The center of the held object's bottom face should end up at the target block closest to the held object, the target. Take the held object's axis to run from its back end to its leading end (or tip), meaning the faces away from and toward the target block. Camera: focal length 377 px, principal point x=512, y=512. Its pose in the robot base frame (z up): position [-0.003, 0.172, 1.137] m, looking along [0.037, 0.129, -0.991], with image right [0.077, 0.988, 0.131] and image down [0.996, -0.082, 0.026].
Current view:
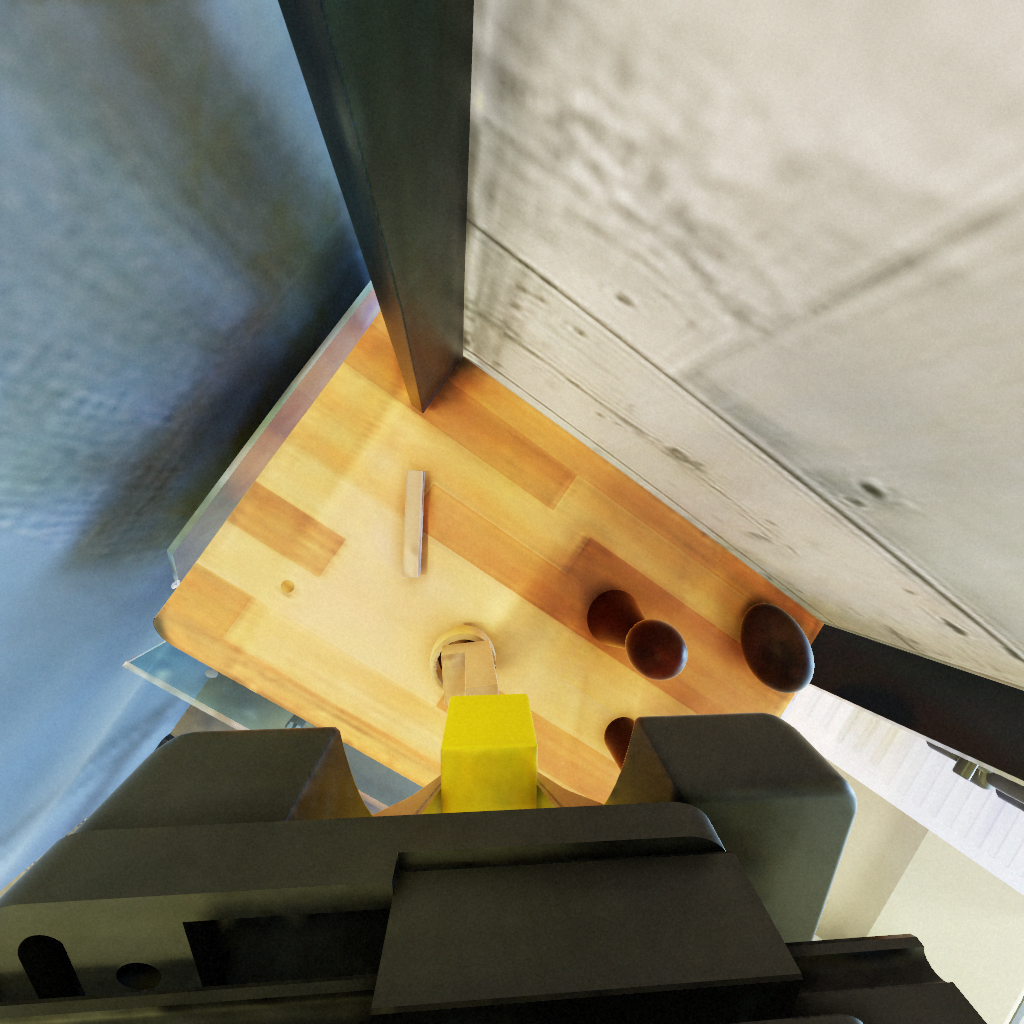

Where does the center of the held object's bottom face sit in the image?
x=489, y=769
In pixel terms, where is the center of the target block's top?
x=483, y=716
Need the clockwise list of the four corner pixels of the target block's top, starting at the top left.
x=464, y=687, x=497, y=683, x=502, y=744, x=469, y=750
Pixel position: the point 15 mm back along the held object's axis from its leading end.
x=489, y=803
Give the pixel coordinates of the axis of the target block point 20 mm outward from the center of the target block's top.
x=486, y=743
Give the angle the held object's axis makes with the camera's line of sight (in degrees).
39 degrees
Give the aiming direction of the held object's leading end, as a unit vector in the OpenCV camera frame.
[-0.06, -0.08, 0.99]
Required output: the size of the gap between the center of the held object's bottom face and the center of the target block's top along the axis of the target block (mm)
35.6 mm
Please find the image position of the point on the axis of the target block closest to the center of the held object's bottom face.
x=488, y=770
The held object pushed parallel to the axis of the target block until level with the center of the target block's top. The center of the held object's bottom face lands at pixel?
x=483, y=716
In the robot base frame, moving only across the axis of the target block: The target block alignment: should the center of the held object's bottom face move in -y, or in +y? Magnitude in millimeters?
-y, 0.2 mm
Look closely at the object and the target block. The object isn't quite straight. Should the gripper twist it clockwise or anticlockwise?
anticlockwise
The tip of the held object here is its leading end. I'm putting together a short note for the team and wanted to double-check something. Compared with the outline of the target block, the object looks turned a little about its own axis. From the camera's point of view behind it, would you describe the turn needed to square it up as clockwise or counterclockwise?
Counterclockwise
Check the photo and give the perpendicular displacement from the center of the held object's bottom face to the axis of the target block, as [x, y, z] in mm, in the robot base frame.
[0.2, -0.2, 0.0]
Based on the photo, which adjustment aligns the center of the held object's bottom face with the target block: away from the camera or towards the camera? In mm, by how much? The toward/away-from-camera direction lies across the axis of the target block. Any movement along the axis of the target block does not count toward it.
Away, 0.2 mm
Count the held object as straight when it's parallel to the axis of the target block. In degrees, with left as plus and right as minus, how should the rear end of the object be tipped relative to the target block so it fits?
-4°
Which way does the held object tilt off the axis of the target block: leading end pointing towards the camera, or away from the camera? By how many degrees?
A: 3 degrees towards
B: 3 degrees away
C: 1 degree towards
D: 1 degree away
A
